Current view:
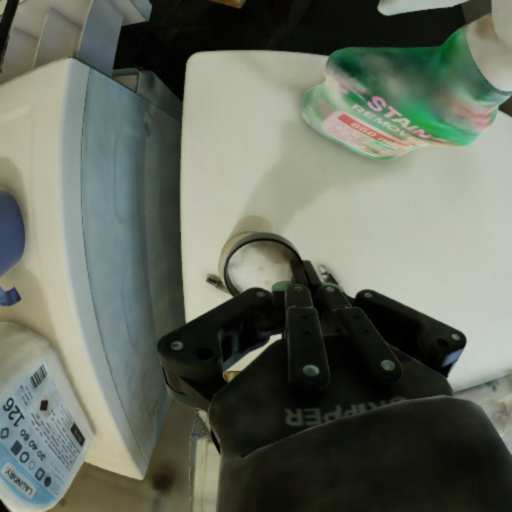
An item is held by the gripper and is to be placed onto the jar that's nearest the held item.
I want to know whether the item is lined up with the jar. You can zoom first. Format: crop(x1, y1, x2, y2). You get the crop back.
crop(170, 170, 340, 340)
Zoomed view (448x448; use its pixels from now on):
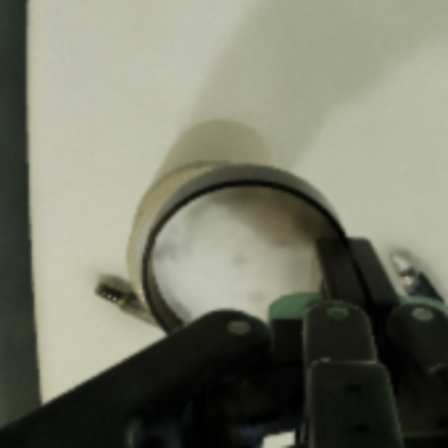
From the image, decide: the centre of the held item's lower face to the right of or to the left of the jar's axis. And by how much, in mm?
9.7 mm right
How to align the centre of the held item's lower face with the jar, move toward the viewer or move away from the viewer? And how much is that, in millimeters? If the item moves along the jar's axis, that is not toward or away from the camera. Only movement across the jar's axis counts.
3.2 mm away
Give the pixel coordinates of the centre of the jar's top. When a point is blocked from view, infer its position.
[209, 264]
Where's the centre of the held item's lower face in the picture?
[247, 257]
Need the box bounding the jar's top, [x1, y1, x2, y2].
[127, 183, 293, 338]
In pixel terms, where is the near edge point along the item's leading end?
[252, 160]
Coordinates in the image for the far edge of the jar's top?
[207, 340]
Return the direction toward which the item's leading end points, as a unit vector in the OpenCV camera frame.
[0.00, -0.38, 0.93]
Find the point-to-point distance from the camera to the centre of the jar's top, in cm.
18.1 cm
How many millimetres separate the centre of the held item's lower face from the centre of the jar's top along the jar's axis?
2.8 mm
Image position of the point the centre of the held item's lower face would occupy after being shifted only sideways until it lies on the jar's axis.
[209, 268]
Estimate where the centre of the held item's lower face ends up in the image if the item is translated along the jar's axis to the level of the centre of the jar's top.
[247, 253]
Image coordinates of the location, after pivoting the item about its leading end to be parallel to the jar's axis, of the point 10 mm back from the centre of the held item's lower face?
[248, 271]
